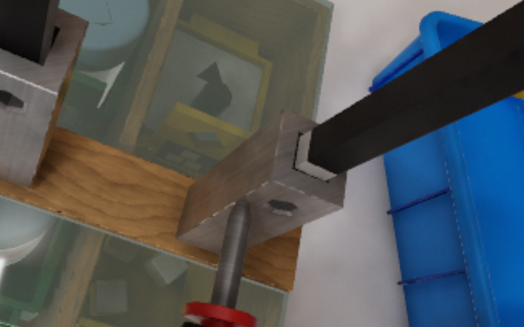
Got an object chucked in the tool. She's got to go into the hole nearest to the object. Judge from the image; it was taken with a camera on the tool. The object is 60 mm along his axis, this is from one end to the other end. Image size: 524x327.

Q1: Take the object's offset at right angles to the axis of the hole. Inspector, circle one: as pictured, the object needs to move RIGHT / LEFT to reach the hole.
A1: Right
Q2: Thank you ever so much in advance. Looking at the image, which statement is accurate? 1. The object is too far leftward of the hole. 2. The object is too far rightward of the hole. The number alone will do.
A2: 1
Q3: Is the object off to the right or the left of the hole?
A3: It's off to the left.
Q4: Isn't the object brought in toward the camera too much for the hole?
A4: Yes
